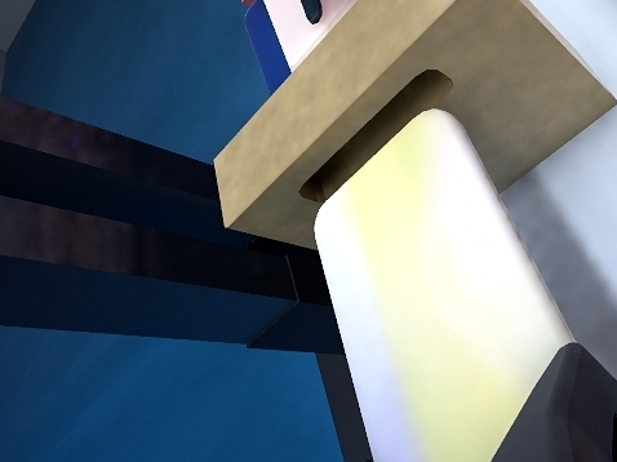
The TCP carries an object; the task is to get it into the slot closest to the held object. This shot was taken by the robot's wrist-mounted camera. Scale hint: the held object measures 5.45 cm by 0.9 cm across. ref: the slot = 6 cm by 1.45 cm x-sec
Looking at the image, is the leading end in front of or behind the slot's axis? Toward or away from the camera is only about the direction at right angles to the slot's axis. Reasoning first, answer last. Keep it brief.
Leading end at (375, 162), slot at (372, 141)
Gap along the axis ≈ 13.0 mm
Pushed straight in, it lands at (362, 129)
Its miss has a component of 15.1 px toward the viewer
Scale that way ≈ 2.22 px/mm
Offset = 15.1 / 2.22 = 6.8 mm
=> in front
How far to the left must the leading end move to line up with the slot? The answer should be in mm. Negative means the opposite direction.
-1.4
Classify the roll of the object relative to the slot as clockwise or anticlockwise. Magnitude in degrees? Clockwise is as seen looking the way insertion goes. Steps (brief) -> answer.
Across its leading end, its midline runs from (324, 209) to (433, 108)
Matched to the slot, that would run from (322, 208) to (435, 109)
So it's rolled about 2° anticlockwise
=> 2° anticlockwise
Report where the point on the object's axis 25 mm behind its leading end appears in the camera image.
(402, 236)
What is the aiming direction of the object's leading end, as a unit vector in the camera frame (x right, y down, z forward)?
[-0.29, -0.77, 0.57]
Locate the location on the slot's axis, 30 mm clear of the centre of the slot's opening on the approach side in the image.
(404, 221)
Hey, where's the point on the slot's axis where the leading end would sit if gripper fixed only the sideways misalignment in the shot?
(385, 174)
